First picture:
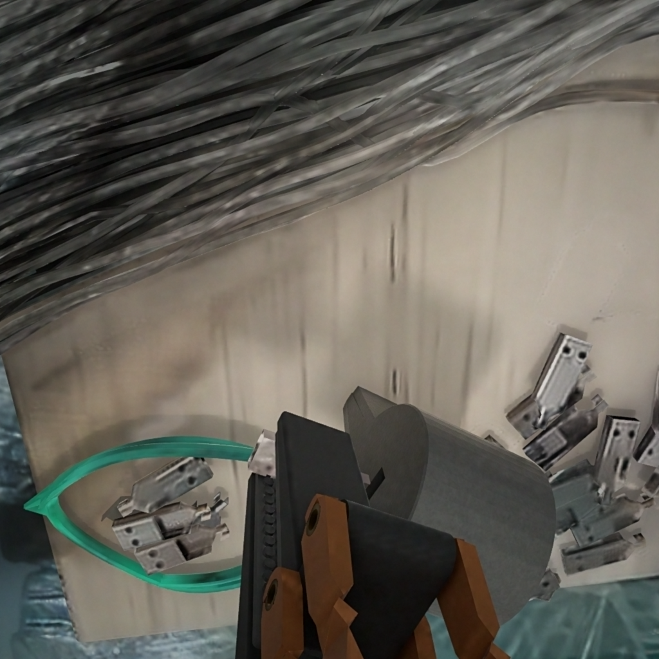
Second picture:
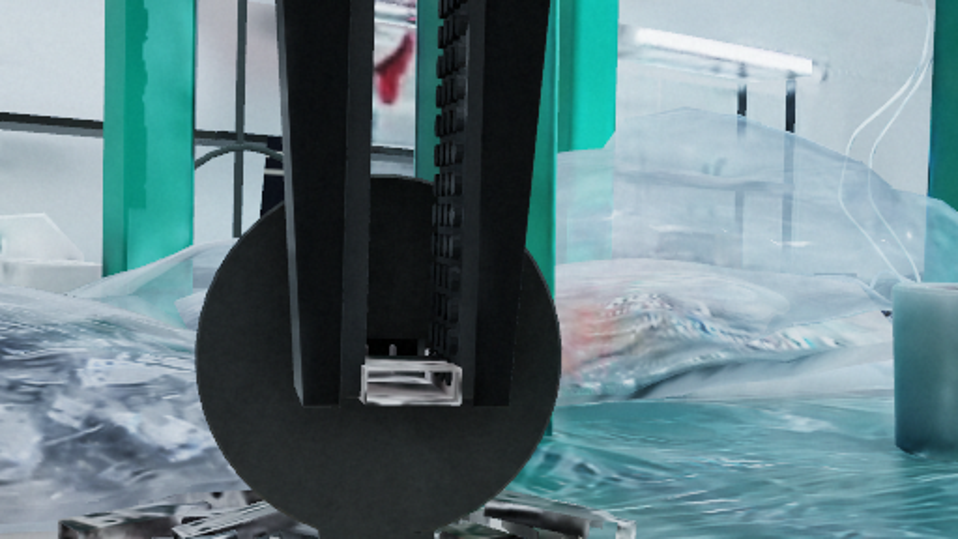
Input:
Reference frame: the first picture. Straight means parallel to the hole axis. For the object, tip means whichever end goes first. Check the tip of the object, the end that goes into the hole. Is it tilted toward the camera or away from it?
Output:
Toward the camera

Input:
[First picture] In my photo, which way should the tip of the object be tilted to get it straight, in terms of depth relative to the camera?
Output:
Away from the camera

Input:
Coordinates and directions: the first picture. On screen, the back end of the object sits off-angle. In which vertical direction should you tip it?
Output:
Up
